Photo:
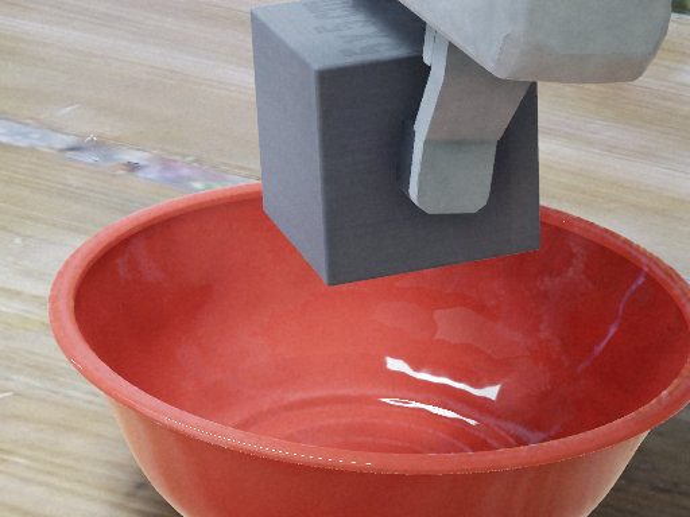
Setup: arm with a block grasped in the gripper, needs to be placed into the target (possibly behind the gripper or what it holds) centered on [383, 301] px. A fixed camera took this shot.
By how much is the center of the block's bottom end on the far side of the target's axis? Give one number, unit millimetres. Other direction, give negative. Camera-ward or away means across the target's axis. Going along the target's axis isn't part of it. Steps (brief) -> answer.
Leading end at (398, 230), target at (383, 301)
Gap along the axis ≈ 18.4 mm
Pushed straight in, it lands at (393, 298)
Its miss has a component of 3.2 px further from the camera
Scale that way ≈ 1.72 px/mm
Offset = 3.2 / 1.72 = 1.9 mm
So: 1.9
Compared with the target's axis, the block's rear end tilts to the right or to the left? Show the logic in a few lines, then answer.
Leading end at (398, 230)
50 mm back along its center line: (389, 34)
If it were straight, that would be at (411, 36)
The difference has a component of 22.3 px to the left
At about 4.24 px/mm, that's 22.3 / 4.24 = 5.3 mm
Its rear end leans asin(5.3 / 50) = 6° that way, so its leading end points to the right
So: Left
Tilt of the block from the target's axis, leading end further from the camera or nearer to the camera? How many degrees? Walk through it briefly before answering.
Leading end at (398, 230)
50 mm back along its center line: (389, 34)
If it were straight, that would be at (411, 36)
The difference has a component of 1.7 px further from the camera
At about 1.37 px/mm, that's 1.7 / 1.37 = 1.2 mm
Its rear end leans asin(1.2 / 50) = 1° that way, so its leading end points nearer to the camera
So: Nearer, 1°
